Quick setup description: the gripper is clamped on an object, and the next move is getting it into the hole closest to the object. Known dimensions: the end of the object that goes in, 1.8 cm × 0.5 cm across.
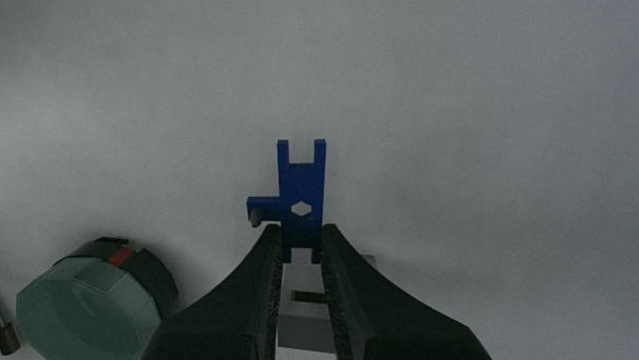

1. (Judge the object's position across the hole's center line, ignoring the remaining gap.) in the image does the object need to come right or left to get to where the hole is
right

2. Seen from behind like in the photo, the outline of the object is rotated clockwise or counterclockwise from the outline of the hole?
counterclockwise

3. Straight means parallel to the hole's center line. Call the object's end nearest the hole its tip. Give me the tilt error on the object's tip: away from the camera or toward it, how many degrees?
Away from the camera, 11°

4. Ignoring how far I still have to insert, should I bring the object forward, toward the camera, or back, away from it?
I should bring it forward.

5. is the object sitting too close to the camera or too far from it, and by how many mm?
too far from the camera, 3.3 mm
